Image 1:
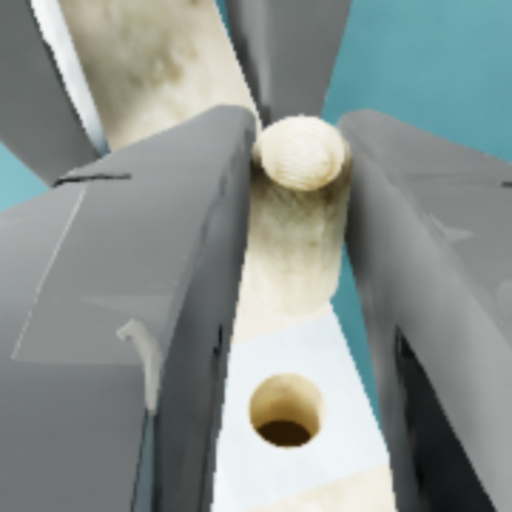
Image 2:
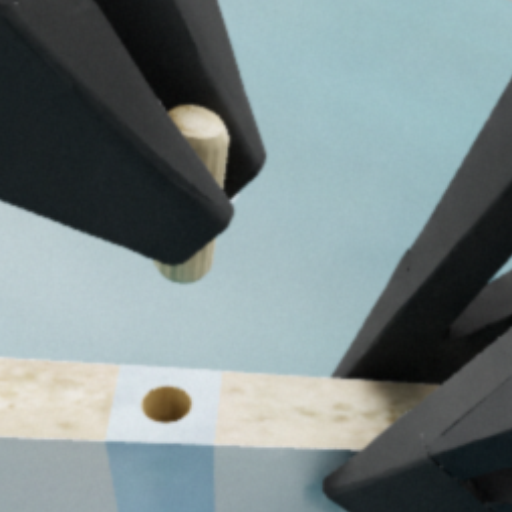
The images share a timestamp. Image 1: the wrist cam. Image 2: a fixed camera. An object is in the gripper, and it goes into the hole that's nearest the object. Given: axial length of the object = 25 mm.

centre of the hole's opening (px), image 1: (287, 410)
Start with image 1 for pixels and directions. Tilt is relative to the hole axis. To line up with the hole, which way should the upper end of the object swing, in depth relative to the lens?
Toward the lens
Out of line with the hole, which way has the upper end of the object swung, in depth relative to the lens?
Away from the lens
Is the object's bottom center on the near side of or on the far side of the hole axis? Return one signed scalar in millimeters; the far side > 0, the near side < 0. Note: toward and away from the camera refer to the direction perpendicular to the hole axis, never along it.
2
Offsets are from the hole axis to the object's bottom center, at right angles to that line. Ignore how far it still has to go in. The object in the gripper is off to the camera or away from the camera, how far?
Away from the camera, 2 mm.
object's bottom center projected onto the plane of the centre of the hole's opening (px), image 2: (181, 406)
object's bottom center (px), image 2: (182, 267)
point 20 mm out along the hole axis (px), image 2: (165, 323)
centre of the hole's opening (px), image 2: (166, 404)
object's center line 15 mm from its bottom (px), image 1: (298, 207)
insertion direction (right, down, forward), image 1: [0.01, 0.33, 0.94]
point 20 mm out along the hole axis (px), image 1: (293, 350)
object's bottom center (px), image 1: (292, 281)
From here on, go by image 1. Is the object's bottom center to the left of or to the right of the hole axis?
left
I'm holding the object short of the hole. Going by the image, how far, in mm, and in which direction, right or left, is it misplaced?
1 mm, left
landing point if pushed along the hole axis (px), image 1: (282, 387)
